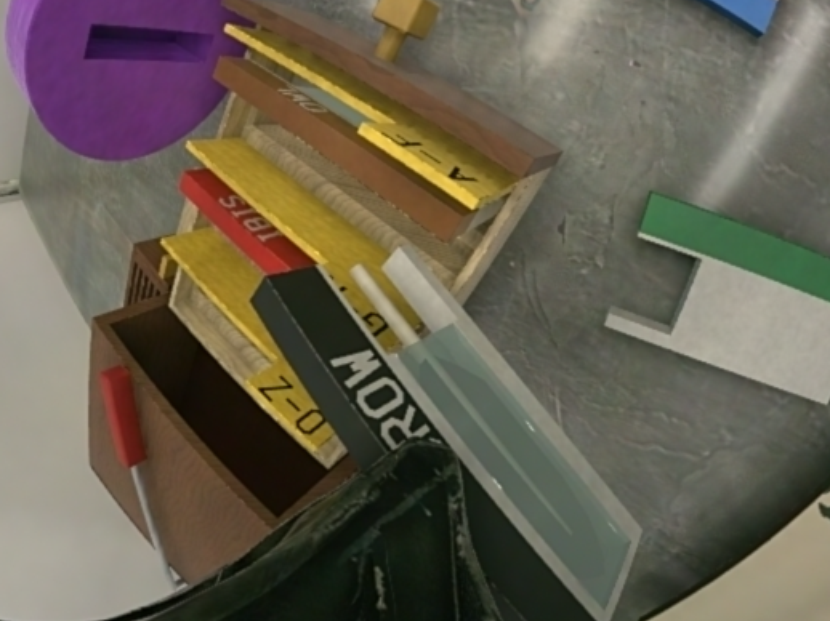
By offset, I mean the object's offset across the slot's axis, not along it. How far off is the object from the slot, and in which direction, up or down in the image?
23.6 mm down
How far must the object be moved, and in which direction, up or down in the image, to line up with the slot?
23.6 mm up
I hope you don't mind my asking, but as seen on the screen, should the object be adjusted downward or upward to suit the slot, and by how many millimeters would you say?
Upward, 23.6 mm
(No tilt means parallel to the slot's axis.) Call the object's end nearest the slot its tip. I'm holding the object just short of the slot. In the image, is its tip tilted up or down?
Up
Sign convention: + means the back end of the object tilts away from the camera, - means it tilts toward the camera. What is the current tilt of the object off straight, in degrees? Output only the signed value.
-3
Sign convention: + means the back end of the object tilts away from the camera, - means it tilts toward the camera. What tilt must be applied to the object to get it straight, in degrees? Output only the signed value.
+3
